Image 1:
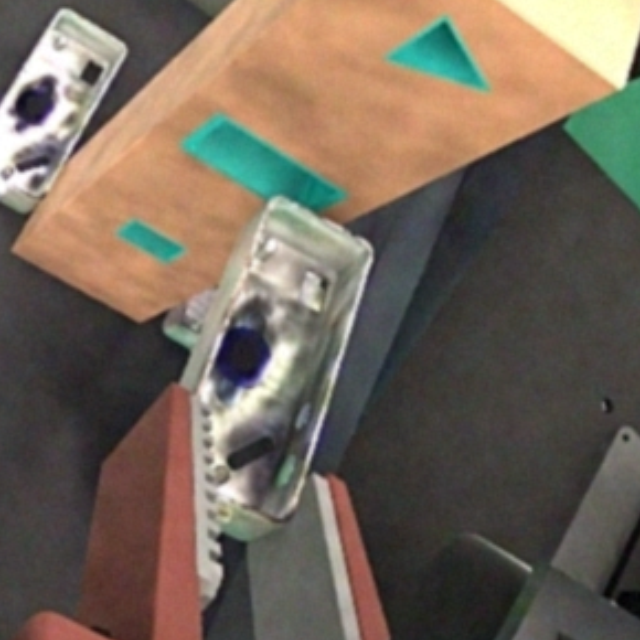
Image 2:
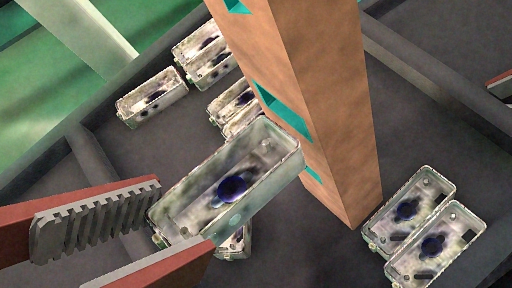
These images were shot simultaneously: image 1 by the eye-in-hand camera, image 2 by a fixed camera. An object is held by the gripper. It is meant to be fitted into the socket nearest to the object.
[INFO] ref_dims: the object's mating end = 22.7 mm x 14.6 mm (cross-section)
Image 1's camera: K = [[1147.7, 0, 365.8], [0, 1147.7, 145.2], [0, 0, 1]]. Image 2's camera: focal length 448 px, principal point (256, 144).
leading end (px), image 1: (311, 228)
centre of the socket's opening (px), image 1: (262, 170)
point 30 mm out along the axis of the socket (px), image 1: (200, 303)
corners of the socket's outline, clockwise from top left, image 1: (188, 148), (225, 120), (338, 192), (296, 214)
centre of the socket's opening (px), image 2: (282, 111)
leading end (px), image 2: (287, 136)
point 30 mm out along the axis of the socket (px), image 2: (228, 164)
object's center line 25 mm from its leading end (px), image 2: (237, 180)
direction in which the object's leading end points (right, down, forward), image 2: [0.74, -0.63, 0.24]
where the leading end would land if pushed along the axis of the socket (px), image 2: (301, 122)
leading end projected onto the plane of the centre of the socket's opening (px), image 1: (325, 195)
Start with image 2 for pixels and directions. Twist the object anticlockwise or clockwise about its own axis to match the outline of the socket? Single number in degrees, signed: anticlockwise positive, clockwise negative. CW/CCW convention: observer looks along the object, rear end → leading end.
-5
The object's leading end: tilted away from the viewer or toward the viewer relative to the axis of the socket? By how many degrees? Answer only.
7 degrees away
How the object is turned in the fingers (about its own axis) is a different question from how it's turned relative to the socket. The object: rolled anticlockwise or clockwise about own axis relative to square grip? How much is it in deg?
9 degrees anticlockwise
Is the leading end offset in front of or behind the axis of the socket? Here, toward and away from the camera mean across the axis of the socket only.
in front
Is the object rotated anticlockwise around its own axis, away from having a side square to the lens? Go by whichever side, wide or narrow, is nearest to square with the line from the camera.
yes
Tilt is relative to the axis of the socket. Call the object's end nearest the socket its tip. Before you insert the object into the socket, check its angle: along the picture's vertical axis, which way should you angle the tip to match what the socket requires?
Up
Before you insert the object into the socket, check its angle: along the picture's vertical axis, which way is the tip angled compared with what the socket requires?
Down
